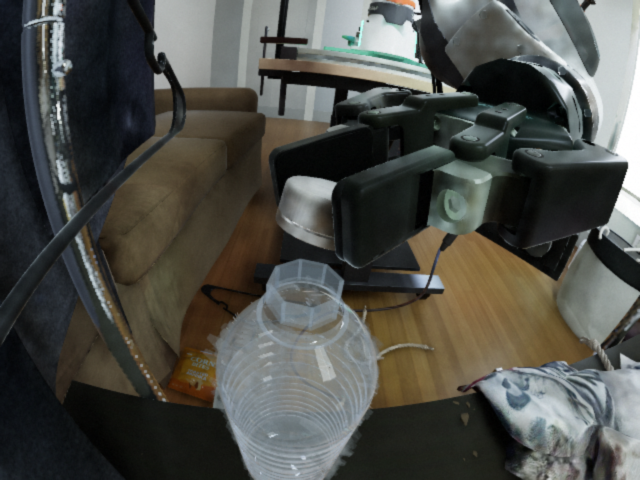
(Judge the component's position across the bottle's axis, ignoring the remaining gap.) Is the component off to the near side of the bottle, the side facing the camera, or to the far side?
far
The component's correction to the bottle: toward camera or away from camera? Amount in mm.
Toward camera, 8.4 mm.
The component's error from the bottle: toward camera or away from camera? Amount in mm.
Away from camera, 8.4 mm.
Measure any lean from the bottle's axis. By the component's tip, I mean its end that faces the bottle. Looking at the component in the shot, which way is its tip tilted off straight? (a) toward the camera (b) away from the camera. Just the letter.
a
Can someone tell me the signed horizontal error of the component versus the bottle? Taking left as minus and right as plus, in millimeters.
+3.0 mm
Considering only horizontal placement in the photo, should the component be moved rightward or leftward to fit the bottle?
It should be moved leftward.
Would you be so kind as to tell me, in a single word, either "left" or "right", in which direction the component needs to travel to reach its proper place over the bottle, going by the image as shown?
left
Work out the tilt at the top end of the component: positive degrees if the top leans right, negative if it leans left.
+9°
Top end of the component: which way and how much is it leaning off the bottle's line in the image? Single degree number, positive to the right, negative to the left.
9°
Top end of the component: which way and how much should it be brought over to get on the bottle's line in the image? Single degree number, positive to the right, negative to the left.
-9°
